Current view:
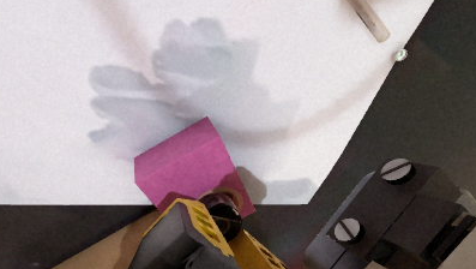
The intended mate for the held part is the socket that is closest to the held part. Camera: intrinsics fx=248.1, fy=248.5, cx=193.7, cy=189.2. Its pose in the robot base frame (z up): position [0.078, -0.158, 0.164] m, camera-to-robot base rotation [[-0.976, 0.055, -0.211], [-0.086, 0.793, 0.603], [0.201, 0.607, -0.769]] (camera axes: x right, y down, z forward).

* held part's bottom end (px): [214, 212]
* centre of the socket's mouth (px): [217, 208]
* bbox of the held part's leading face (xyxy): [193, 192, 234, 230]
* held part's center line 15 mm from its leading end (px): [218, 222]
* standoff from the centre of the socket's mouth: 5 mm
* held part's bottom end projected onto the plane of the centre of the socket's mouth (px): [212, 207]

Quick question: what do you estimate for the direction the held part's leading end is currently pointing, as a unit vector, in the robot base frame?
[-0.09, 0.26, -0.96]

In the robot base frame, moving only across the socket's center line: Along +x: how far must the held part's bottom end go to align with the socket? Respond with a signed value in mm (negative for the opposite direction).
-4

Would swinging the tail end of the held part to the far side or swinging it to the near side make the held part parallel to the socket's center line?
far side

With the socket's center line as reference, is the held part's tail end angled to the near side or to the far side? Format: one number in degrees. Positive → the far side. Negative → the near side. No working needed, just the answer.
-16

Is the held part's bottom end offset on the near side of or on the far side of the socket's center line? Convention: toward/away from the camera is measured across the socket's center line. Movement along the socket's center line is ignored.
near side

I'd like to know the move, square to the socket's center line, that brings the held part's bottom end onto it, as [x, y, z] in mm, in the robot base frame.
[-4.4, 0.8, 0.0]
